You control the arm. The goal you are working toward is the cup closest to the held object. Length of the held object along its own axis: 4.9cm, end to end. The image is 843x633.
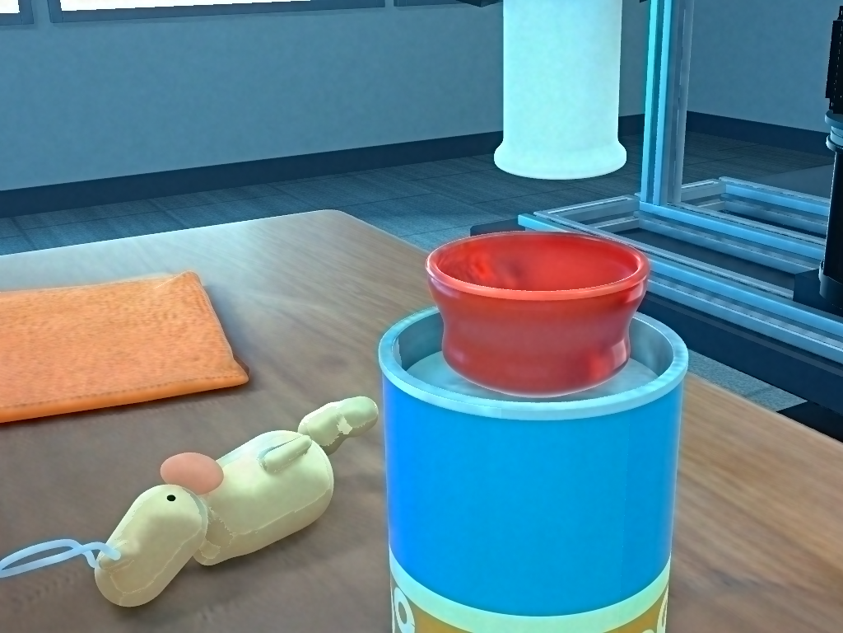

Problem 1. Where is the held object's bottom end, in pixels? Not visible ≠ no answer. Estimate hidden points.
(559, 161)

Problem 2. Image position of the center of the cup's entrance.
(536, 258)

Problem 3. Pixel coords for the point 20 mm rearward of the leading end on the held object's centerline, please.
(561, 71)

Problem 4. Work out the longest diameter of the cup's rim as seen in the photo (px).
204

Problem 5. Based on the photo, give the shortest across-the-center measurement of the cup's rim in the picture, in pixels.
58

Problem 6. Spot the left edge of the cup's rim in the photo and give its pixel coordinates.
(436, 256)

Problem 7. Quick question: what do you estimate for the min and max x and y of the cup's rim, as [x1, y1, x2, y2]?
[436, 232, 639, 290]

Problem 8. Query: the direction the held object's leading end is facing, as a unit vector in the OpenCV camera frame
[0.04, 0.91, 0.41]

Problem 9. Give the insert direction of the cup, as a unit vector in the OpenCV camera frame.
[0.02, 0.94, 0.34]

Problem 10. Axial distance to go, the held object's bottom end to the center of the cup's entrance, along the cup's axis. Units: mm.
17.1 mm

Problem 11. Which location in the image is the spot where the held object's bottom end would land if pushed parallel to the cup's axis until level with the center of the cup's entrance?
(557, 235)

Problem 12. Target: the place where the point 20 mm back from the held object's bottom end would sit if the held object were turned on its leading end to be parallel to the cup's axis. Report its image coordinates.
(562, 70)

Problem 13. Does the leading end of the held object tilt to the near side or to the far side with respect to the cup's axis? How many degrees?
4.5 deg to the far side

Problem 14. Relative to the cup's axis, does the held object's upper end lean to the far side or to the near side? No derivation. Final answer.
Near side

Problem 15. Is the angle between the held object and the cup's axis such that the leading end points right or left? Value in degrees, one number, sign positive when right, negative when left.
0.5

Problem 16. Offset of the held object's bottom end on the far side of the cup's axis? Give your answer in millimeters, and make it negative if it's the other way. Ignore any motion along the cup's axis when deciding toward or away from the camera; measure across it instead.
18.8
